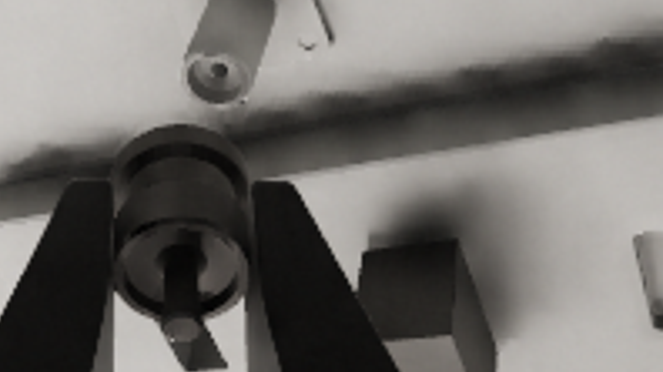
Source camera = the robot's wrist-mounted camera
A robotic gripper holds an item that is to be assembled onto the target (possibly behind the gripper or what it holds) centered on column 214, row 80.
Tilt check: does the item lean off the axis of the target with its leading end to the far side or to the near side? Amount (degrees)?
9° to the far side

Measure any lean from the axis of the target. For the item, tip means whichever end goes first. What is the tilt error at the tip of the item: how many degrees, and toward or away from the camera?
9° away from the camera

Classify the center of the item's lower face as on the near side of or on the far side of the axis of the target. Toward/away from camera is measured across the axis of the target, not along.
Far side

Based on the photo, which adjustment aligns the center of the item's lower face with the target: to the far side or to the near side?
Near side

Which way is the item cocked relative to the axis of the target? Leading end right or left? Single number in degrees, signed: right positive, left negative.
-13

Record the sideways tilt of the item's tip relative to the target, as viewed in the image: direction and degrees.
Left, 13°

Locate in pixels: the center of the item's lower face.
[179, 179]

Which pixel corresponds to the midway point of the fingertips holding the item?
[174, 208]

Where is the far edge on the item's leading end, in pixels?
[162, 231]

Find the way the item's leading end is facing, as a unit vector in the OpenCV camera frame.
[0.00, -0.57, 0.82]

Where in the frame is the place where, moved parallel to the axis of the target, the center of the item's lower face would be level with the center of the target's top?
[202, 119]

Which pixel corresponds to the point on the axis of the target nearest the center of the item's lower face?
[191, 140]

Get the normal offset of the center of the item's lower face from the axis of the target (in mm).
5.7

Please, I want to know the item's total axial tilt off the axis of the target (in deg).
16
